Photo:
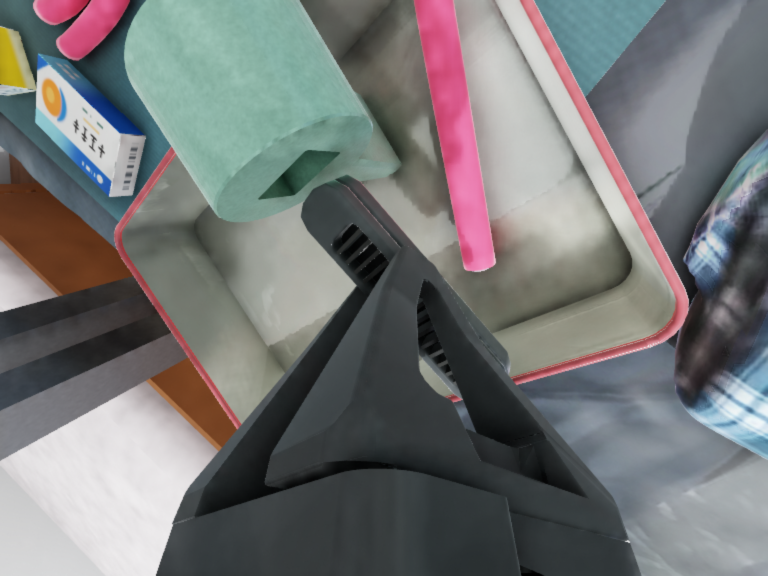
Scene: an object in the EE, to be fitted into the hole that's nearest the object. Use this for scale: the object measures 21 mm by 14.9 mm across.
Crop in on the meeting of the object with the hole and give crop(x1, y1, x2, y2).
crop(220, 50, 490, 320)
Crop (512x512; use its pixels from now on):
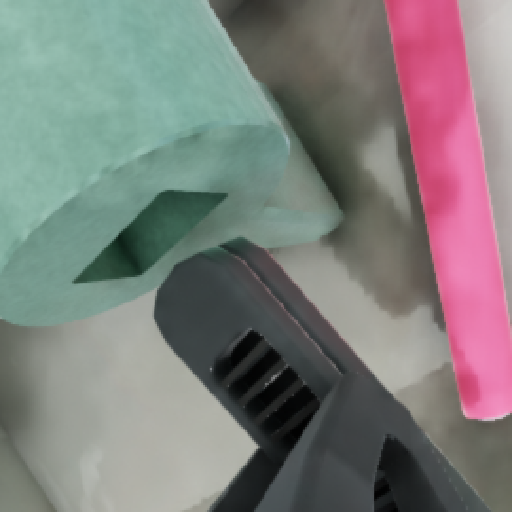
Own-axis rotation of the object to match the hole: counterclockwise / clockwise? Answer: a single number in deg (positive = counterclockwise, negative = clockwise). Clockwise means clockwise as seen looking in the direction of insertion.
-8
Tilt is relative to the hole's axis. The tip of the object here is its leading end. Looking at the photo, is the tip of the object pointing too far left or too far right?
It's pointing too far left.
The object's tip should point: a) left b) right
b
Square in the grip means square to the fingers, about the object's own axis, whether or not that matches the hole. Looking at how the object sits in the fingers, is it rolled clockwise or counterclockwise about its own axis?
counterclockwise
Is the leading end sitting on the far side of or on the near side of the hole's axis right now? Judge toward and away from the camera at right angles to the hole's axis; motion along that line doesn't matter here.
far side
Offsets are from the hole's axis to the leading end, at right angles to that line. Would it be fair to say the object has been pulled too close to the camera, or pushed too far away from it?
pushed
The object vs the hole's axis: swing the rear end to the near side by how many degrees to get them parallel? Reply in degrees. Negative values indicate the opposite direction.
+1
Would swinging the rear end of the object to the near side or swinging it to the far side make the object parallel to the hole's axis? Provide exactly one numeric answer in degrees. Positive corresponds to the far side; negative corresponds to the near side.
-1
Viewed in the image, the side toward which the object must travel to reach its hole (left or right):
Left
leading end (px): (189, 266)
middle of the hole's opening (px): (151, 238)
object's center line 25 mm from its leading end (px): (281, 371)
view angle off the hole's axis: 71°
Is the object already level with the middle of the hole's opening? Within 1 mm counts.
no
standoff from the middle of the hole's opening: 6.6 mm
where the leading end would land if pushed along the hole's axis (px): (169, 234)
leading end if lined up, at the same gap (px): (171, 271)
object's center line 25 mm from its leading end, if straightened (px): (262, 385)
